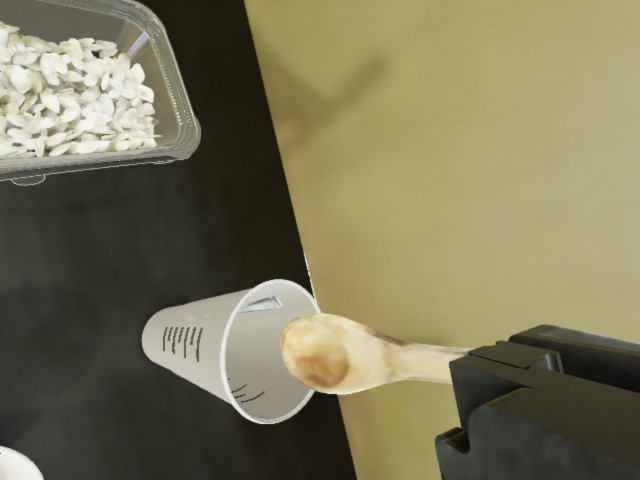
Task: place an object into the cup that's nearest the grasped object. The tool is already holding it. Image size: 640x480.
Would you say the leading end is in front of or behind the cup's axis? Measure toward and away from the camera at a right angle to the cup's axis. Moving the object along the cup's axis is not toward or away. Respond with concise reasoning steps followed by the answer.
Leading end at [284, 350], cup at [281, 348]
Gap along the axis ≈ 11.2 mm
Pushed straight in, it lands at [273, 348]
Its miss has a component of 8.1 px toward the viewer
Scale that way ≈ 1.06 px/mm
Offset = 8.1 / 1.06 = 7.6 mm
Final answer: in front
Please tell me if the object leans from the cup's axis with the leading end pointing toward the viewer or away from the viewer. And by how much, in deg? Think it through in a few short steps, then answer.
Leading end at [284, 350]
50 mm back along its center line: [333, 356]
If it were straight, that would be at [342, 357]
The difference has a component of 8.5 px toward the viewer
At about 1.09 px/mm, that's 8.5 / 1.09 = 7.8 mm
Its rear end leans asin(7.8 / 50) = 9° that way, so its leading end points away from the viewer
Final answer: 9° away
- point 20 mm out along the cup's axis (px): [301, 350]
